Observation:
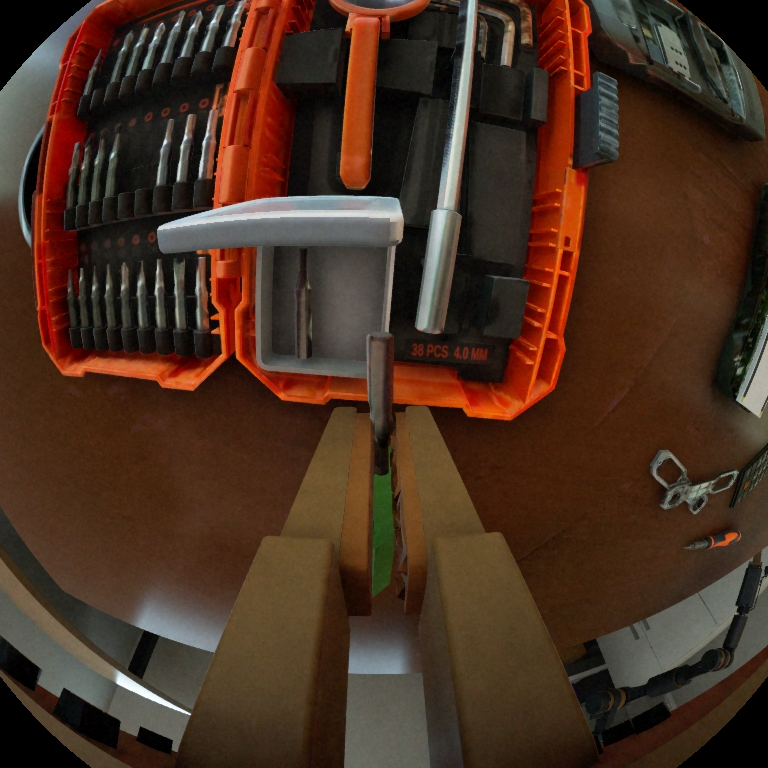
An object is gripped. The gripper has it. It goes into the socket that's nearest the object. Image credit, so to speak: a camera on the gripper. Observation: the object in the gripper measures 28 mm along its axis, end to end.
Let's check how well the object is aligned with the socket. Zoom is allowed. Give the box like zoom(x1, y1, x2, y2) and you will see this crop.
zoom(180, 270, 540, 630)
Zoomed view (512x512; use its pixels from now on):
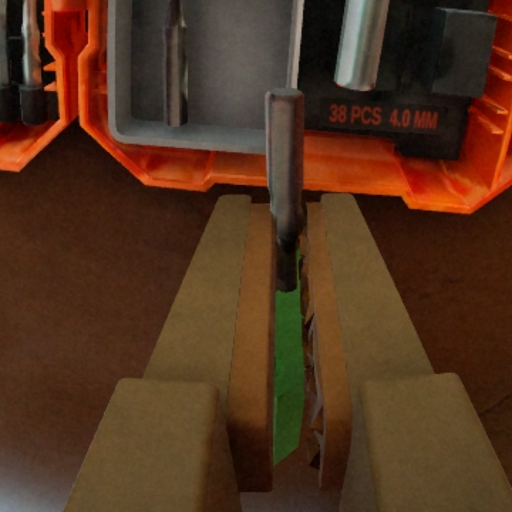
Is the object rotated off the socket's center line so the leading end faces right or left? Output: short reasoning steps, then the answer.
Leading end at (287, 287)
20 mm back along its center line: (285, 155)
If it were straight, that would be at (296, 156)
The difference has a component of 11.2 px left
At about 8.32 px/mm, that's 11.2 / 8.32 = 1.3 mm
Its tail end leans asin(1.3 / 20) = 4° that way, so its leading end points right
So: Right
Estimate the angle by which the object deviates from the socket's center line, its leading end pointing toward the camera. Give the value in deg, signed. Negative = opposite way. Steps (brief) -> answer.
If it were straight, the object would be seen about 51° from end-on
It's seen about 52° from end-on
Its tail end leans 52 - 51 = 1° away from the camera, so its leading end points toward the camera
So: 1
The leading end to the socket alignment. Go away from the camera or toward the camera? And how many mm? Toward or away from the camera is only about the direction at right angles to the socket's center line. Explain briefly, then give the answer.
Leading end at (287, 287), socket at (267, 366)
Gap along the axis ≈ 21.1 mm
Pushed straight in, it lands at (280, 383)
Its miss has a component of 15.8 px toward the camera
Scale that way ≈ 4.31 px/mm
Offset = 15.8 / 4.31 = 3.7 mm
So: Away, 3.7 mm
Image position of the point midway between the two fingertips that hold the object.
(286, 239)
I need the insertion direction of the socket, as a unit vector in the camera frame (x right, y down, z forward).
[-0.06, 0.92, 0.40]
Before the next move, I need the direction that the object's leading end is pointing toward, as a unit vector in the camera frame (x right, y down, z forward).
[0.01, 0.92, 0.39]
